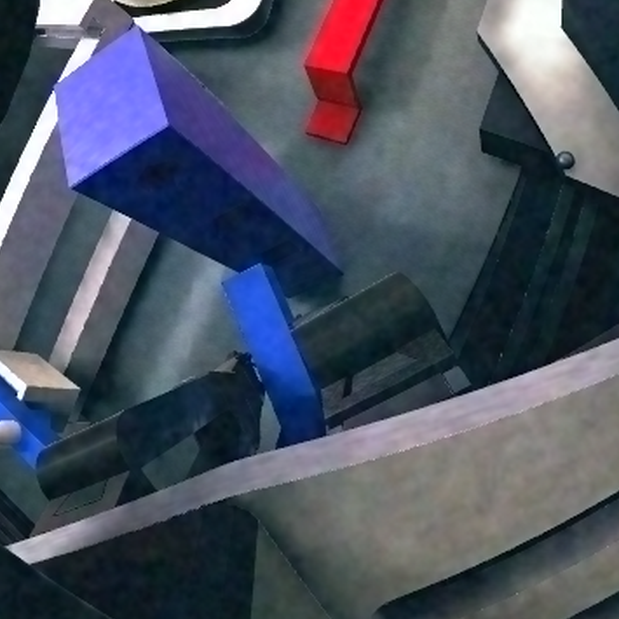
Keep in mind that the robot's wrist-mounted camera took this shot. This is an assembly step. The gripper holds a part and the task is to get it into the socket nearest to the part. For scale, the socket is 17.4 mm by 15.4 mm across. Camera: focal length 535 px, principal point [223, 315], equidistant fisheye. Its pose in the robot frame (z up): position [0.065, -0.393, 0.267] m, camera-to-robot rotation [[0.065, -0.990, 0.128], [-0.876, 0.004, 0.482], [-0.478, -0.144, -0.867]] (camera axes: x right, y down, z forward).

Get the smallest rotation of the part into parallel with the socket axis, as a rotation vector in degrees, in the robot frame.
[-4, 9, -2]
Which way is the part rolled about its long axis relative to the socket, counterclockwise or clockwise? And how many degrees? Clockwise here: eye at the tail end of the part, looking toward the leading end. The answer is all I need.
3 degrees clockwise
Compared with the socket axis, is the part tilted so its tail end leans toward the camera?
no
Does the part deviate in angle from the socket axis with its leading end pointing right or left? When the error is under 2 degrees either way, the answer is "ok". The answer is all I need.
left
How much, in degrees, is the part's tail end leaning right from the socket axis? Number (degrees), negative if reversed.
5
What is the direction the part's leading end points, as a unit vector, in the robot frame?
[0.90, 0.40, 0.17]
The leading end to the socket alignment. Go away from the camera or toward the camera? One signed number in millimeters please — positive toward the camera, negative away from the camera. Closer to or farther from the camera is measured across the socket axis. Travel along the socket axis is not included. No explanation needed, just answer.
-10
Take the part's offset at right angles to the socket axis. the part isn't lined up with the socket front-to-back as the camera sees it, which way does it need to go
back, away from the camera
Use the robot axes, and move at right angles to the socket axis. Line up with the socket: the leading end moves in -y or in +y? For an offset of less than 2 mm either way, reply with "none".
+y
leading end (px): [246, 274]
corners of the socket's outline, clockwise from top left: [198, 227], [242, 204], [261, 218], [219, 239]
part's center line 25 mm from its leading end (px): [278, 348]
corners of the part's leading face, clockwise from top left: [220, 282], [260, 262], [271, 266], [233, 285]
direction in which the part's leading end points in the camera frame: [-0.38, -0.91, 0.16]
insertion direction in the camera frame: [-0.27, -0.91, 0.30]
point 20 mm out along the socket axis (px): [247, 273]
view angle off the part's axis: 78 degrees
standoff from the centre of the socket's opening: 24 mm
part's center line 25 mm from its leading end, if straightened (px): [271, 349]
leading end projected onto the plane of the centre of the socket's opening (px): [225, 209]
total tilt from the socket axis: 10 degrees
